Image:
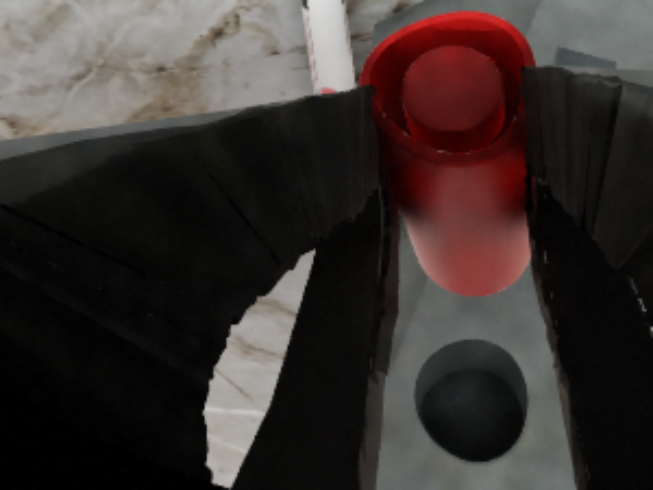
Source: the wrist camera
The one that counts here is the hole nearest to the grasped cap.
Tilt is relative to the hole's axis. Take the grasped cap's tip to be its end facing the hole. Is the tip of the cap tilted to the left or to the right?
The tip is tilted to the right.
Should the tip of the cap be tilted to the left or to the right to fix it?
The tip should be tilted to the left.
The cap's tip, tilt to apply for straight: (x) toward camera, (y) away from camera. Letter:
x
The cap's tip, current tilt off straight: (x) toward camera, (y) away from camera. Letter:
y
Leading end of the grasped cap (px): [473, 235]
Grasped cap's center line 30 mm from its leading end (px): [456, 120]
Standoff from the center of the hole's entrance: 64 mm
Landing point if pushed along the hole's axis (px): [472, 399]
